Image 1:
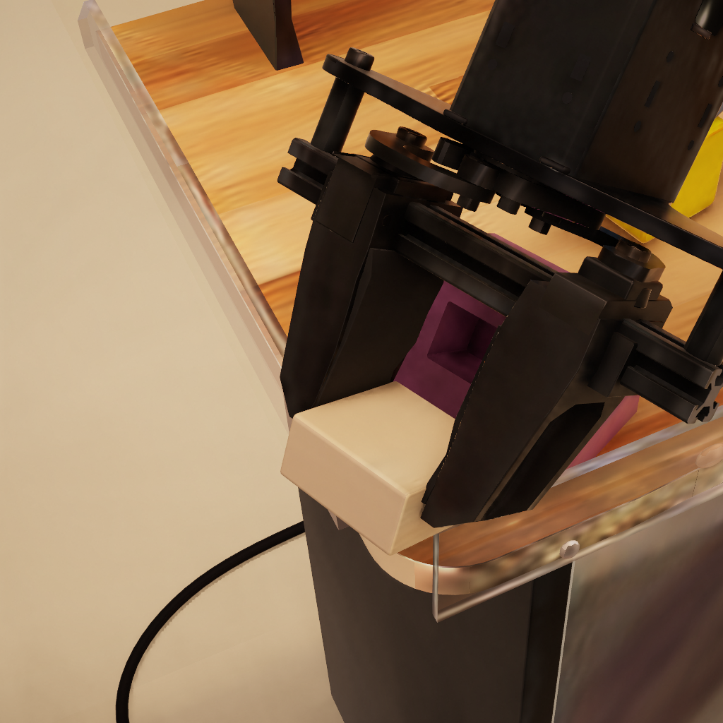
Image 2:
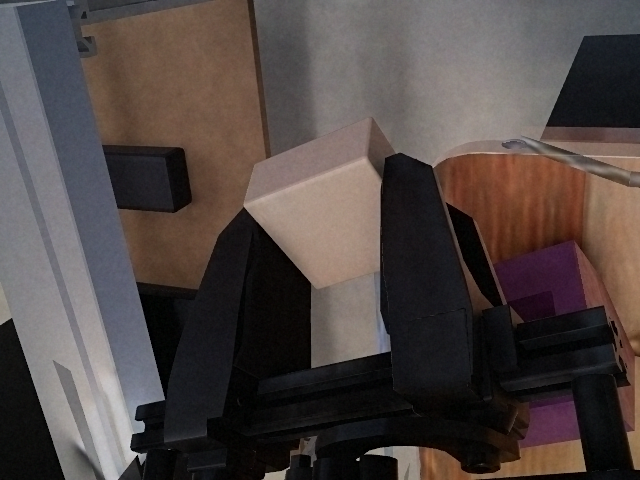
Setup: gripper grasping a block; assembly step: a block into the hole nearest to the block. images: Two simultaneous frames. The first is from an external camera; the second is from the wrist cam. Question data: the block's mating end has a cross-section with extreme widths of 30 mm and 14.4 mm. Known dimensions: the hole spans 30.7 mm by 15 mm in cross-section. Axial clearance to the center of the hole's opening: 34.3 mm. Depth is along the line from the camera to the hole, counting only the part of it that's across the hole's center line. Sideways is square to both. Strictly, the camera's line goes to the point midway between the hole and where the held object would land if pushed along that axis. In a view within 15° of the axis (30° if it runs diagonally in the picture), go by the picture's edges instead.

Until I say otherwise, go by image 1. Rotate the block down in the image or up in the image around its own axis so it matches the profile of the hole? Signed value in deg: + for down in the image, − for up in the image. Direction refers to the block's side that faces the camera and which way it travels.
+1
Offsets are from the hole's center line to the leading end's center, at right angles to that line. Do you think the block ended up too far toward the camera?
Yes
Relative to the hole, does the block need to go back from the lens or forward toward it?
Back from the lens, 4.8 mm.
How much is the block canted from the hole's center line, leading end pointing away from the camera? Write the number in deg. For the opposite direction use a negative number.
-8
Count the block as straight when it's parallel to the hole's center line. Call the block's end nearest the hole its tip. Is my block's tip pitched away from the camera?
No.
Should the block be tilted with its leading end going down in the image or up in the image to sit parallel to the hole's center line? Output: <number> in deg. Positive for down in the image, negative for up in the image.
+4
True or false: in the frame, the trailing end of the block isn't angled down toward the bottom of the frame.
False
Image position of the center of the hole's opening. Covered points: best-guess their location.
(488, 359)
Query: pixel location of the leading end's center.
(441, 443)
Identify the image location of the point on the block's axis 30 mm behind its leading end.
(341, 482)
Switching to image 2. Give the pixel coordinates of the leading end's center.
(375, 252)
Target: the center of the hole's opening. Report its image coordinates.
(495, 332)
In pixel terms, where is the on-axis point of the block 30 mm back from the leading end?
(306, 163)
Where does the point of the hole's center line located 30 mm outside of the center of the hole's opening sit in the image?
(437, 276)
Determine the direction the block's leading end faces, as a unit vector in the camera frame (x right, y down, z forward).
[0.52, 0.62, 0.58]
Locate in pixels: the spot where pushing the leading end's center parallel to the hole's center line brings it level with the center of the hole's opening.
(444, 314)
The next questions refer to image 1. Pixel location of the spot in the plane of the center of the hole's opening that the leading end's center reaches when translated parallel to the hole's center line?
(521, 421)
